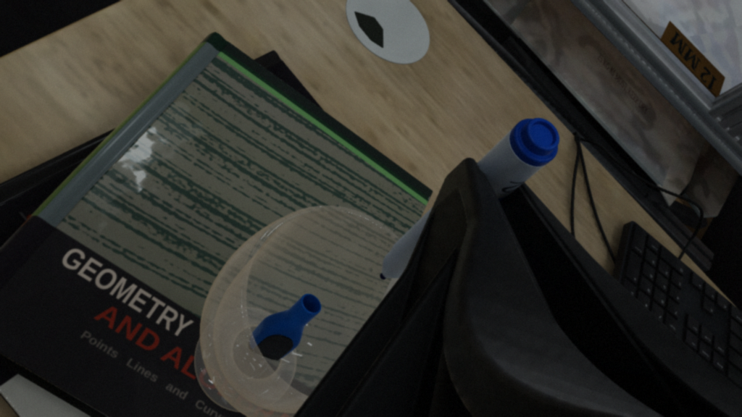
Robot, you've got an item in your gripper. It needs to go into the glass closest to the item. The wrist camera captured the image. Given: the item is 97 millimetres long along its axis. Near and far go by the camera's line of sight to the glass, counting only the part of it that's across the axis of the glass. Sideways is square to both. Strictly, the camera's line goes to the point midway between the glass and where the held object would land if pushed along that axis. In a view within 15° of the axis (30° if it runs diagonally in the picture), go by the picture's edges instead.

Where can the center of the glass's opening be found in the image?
(343, 301)
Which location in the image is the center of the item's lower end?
(382, 276)
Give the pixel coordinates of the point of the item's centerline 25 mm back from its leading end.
(409, 252)
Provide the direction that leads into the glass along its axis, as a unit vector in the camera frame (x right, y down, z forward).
[-0.45, 0.37, 0.81]
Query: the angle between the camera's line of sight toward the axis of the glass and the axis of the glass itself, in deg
28.3°
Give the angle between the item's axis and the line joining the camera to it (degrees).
26.2°
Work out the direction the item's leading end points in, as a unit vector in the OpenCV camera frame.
[-0.31, 0.39, 0.86]
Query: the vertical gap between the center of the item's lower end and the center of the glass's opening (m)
0.030 m
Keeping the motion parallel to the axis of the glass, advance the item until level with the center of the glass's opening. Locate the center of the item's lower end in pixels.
(345, 299)
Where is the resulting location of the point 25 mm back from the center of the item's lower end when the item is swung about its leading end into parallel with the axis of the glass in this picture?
(420, 254)
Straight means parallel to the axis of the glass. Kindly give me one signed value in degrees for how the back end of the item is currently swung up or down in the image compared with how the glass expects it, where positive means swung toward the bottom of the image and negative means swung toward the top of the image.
-4.7°
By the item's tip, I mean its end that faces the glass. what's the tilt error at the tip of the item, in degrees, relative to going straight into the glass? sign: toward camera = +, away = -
-7.0°
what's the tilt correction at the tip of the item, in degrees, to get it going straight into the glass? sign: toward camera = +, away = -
+7.0°
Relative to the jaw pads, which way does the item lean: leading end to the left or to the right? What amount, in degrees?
0.0°
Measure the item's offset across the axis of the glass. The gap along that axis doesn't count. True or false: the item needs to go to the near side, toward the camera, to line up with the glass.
True
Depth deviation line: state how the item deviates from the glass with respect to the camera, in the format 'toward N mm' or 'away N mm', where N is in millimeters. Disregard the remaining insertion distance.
away 1 mm
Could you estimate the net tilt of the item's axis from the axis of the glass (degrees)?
8.4°
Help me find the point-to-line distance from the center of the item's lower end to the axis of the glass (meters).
0.001 m
